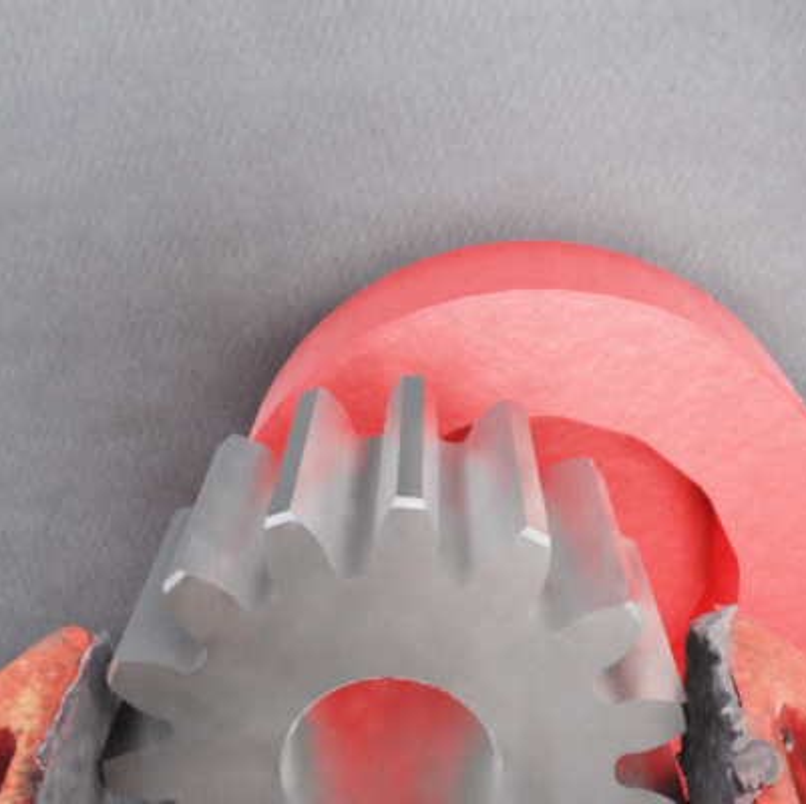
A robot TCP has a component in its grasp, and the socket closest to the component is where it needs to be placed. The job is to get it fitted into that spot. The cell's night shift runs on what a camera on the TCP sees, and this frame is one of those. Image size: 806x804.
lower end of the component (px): [399, 598]
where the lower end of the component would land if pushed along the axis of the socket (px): [409, 477]
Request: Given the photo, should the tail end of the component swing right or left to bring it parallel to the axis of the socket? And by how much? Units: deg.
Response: 1° left
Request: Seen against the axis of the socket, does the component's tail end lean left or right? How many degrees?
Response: 1° right
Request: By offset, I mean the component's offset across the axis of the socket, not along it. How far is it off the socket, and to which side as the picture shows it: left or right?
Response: 13.1 mm to the left
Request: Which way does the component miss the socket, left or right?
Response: left
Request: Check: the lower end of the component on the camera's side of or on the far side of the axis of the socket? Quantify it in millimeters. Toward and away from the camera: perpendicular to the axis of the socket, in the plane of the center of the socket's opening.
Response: 15.9 mm to the camera's side
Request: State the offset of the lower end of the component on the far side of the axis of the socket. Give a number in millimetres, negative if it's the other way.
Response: -15.9
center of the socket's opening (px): [532, 605]
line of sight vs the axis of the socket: 29°
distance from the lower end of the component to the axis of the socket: 20.6 mm
